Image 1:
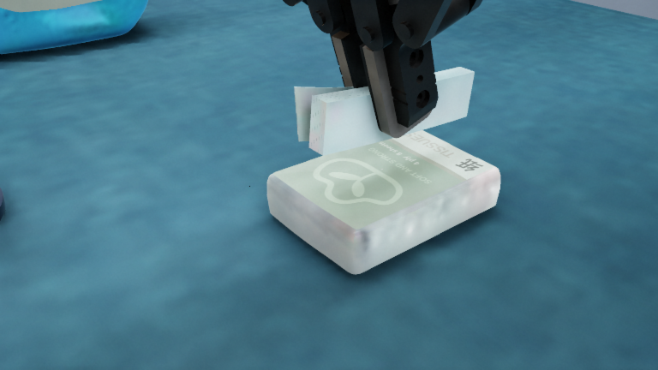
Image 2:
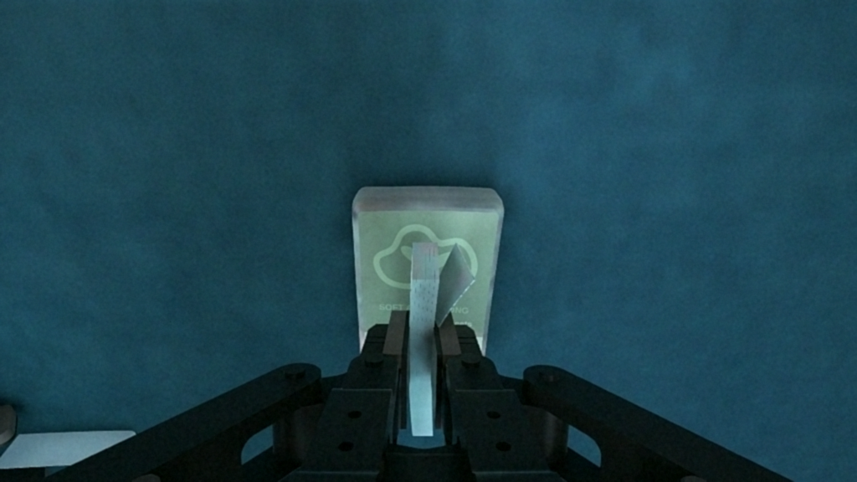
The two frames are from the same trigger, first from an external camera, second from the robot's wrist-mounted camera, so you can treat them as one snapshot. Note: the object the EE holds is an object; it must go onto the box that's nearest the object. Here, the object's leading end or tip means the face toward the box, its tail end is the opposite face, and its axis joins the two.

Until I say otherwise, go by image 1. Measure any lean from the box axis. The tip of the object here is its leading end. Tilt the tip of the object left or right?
Right

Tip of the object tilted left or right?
Left

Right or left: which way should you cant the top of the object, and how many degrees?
Left, 3 degrees

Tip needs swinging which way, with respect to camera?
Away from the camera.

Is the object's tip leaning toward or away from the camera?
It's leaning toward the camera.

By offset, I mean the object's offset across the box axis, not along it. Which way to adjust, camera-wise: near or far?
Near.

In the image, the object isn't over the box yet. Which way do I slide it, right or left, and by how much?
Left, 1.5 mm

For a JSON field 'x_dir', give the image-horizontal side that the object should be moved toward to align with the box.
left

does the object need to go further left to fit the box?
yes
